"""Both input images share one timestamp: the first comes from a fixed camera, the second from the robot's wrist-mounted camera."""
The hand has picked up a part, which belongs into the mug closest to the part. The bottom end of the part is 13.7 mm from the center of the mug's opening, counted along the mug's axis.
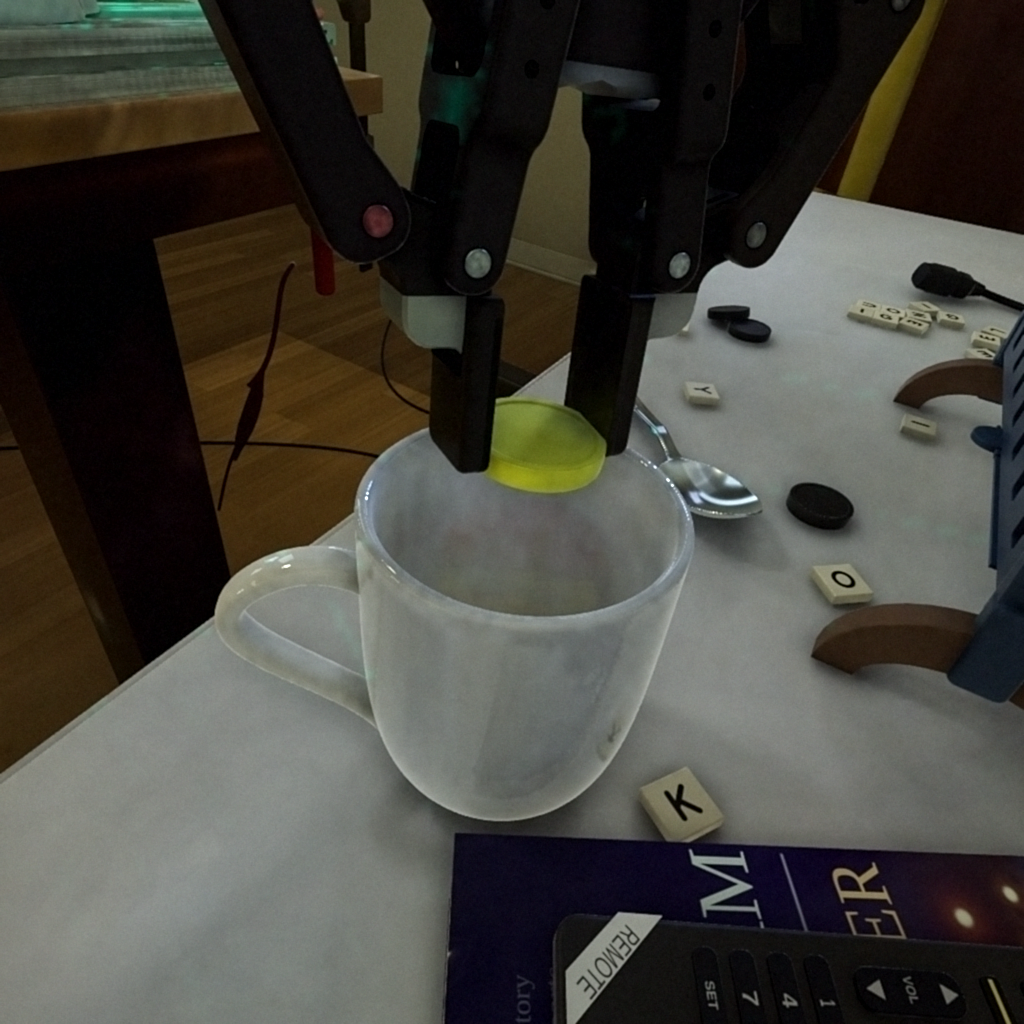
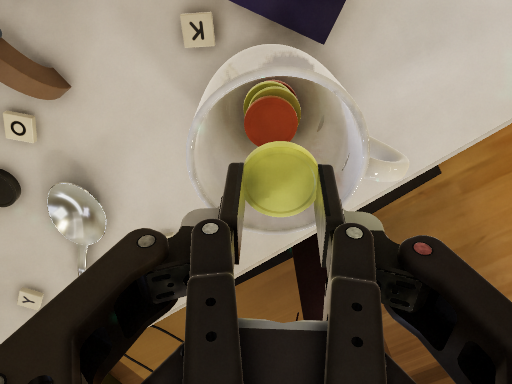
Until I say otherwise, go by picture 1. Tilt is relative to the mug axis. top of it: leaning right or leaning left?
right
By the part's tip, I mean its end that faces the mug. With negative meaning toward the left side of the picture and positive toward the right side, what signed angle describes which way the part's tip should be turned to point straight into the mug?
+3°
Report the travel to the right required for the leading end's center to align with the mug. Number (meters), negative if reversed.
0.0003
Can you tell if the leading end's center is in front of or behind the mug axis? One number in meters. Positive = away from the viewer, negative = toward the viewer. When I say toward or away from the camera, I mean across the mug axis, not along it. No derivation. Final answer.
0.0006
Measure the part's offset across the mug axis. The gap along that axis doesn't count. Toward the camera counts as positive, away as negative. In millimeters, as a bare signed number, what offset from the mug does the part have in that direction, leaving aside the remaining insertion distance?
-0.6
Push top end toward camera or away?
toward
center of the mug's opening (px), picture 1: (527, 500)
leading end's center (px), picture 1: (532, 452)
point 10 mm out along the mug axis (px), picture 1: (531, 467)
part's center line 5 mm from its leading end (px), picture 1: (536, 433)
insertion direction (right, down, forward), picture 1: [-0.10, 0.78, 0.62]
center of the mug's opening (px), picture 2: (278, 161)
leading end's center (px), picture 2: (280, 177)
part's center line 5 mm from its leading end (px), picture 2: (280, 183)
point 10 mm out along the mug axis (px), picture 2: (279, 171)
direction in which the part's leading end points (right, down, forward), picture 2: [0.05, -0.50, 0.86]
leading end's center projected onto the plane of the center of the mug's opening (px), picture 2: (278, 163)
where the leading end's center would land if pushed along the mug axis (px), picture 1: (525, 498)
